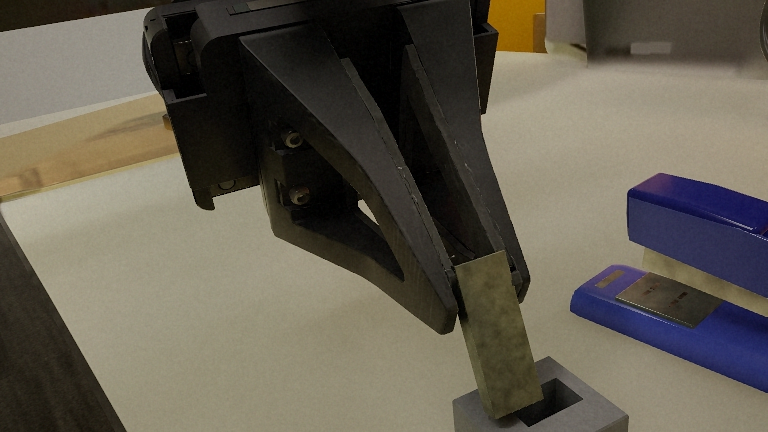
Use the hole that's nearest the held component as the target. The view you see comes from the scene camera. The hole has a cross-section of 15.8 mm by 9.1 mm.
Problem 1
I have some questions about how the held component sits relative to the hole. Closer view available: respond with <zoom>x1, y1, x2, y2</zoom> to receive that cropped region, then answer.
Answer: <zoom>370, 192, 610, 432</zoom>
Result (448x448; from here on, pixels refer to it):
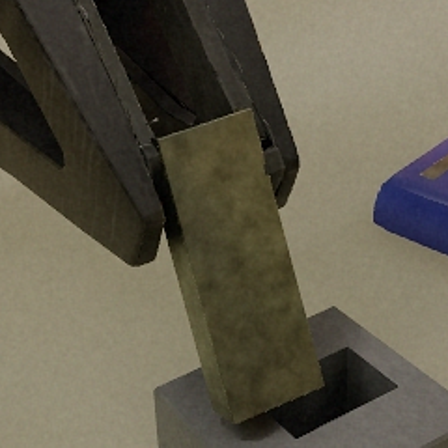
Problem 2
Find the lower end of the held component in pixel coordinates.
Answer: (268, 398)
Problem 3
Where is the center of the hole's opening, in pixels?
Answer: (323, 390)
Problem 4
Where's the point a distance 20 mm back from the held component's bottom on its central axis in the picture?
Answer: (225, 237)
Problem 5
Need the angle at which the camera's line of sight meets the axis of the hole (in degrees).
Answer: 49
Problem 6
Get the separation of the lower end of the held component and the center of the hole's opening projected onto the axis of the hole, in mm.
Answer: 3
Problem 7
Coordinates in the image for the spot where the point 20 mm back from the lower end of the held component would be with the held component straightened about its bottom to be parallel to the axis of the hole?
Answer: (264, 256)
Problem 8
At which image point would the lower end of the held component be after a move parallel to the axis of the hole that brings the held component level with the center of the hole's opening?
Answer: (269, 419)
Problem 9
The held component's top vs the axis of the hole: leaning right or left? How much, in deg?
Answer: 13° left
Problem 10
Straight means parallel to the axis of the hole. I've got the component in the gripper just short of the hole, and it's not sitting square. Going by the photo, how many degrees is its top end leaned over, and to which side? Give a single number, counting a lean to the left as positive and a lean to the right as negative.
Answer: 13°
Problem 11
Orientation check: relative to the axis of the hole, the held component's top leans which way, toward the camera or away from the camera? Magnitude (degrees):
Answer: 17° away
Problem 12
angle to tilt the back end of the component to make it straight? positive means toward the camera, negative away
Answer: +17°
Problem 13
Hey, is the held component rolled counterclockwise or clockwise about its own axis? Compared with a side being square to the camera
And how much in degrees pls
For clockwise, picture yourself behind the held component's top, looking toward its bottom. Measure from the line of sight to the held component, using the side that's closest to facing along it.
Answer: 24° counterclockwise
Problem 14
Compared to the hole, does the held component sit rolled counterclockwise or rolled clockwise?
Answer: Clockwise
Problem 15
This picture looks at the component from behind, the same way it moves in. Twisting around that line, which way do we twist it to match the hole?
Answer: Counterclockwise.
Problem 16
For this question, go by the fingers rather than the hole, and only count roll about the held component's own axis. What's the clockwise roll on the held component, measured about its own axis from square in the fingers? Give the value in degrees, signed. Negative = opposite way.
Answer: +1
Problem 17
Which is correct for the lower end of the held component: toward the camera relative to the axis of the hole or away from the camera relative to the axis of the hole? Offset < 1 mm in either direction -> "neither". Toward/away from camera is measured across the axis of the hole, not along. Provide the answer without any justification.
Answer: Toward
